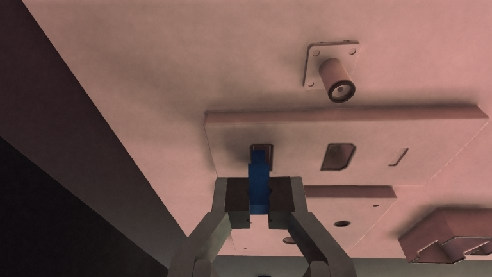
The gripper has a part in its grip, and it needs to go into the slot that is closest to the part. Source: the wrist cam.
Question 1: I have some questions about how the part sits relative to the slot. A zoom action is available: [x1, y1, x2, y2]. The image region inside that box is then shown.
[200, 130, 300, 230]
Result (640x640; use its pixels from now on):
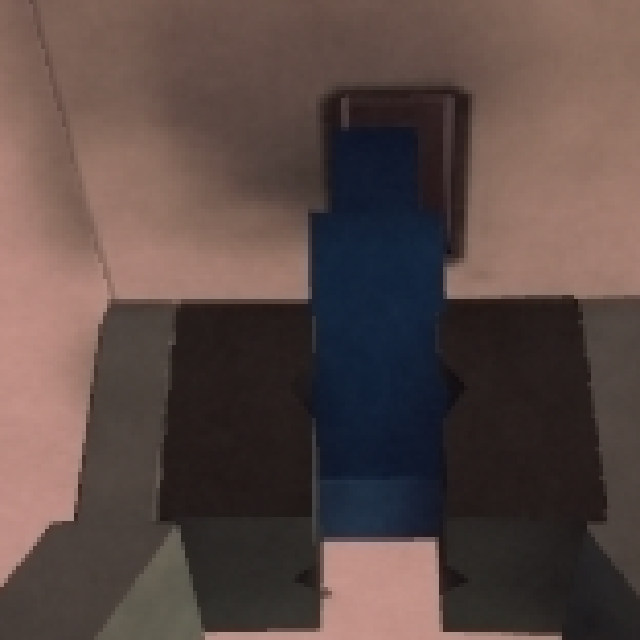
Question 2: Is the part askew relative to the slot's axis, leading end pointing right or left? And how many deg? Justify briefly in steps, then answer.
Leading end at x=377, y=198
20 mm back along its center line: x=382, y=431
If it were straight, that would be at x=379, y=430
The difference has a component of 3.2 px right
At about 14.41 px/mm, that's 3.2 / 14.41 = 0.2 mm
Its tail end leans asin(0.2 / 20) = 1° that way, so its leading end points left
Final answer: left, 1°
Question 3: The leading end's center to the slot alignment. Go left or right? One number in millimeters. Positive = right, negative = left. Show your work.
Leading end at x=377, y=198, slot at x=398, y=182
Gap along the axis ≈ 0.2 mm
Pushed straight in, it lands at x=377, y=196
Its miss has a component of 21.6 px left
Scale that way ≈ 12.75 px/mm
Offset = 21.6 / 12.75 = 1.7 mm
Final answer: 1.7
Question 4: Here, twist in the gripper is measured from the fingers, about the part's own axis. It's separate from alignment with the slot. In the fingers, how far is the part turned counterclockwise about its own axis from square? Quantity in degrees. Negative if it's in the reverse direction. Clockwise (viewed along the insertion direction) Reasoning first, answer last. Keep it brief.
Across its leading end, its midline runs from x=337, y=199 to x=417, y=197
Square in the fingers, that would run from x=336, y=199 to x=417, y=198
So it's rolled about 1° counterclockwise
Final answer: 1
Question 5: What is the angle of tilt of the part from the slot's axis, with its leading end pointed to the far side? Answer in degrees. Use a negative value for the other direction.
0
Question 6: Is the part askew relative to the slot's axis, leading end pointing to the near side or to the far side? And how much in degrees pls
0°
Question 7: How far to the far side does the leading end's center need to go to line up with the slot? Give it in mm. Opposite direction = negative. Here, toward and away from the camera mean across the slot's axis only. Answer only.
-1.8
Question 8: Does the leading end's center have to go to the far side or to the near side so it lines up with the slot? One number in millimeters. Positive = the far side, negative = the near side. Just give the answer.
-1.8
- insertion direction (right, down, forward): [0.03, -0.73, 0.68]
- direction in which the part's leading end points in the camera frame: [0.02, -0.74, 0.67]
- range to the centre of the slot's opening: 11.2 cm
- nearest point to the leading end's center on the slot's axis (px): x=398, y=184
